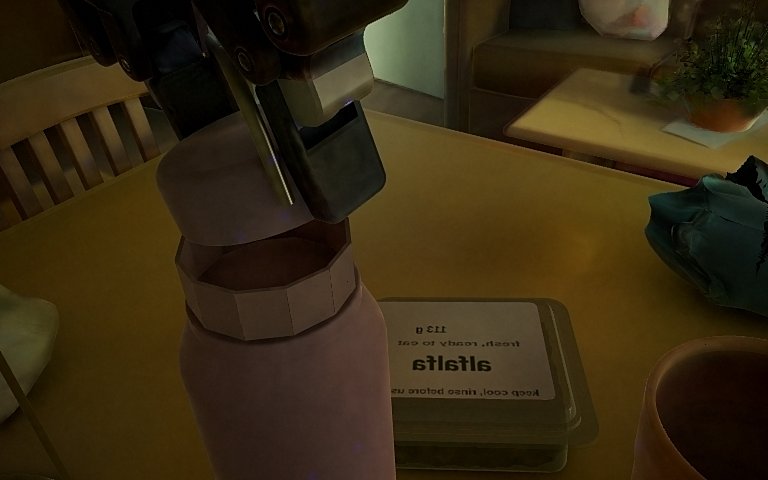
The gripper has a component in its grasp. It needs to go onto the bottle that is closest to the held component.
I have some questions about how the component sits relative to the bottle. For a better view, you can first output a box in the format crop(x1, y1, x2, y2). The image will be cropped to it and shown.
crop(30, 0, 480, 450)
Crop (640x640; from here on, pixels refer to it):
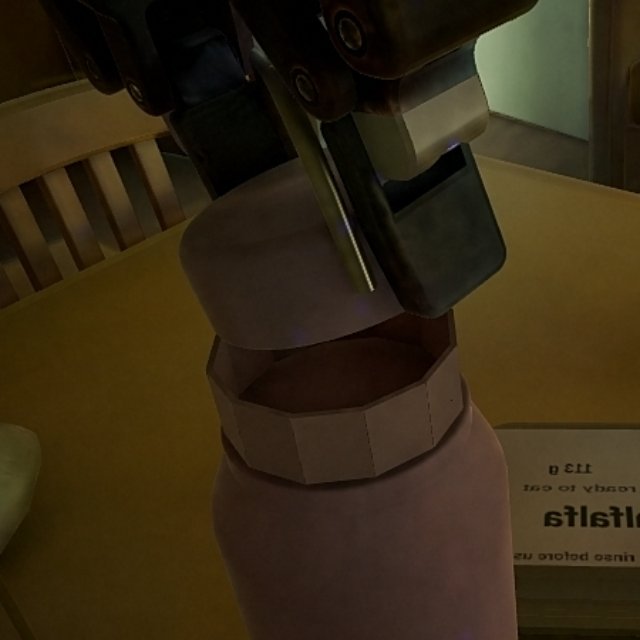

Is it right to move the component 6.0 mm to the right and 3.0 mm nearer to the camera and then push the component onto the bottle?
Not yet. That move goes the wrong way. Tilt the component's tail end 11.9 degrees to the right and 7.9 degrees nearer to the camera, pivoting on its lower end. Shift the component 6.0 mm to the left and 3.0 mm nearer to the camera. Then push it straight on.

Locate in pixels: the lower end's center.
(351, 271)

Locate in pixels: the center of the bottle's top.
(334, 338)

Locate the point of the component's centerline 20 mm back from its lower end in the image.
(314, 182)

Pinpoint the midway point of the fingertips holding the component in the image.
(373, 284)

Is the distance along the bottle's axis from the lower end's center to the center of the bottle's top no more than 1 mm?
No

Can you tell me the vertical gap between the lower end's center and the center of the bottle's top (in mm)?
13.7

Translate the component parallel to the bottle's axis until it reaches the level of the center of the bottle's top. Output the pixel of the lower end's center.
(360, 326)

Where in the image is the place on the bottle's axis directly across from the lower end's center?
(323, 283)
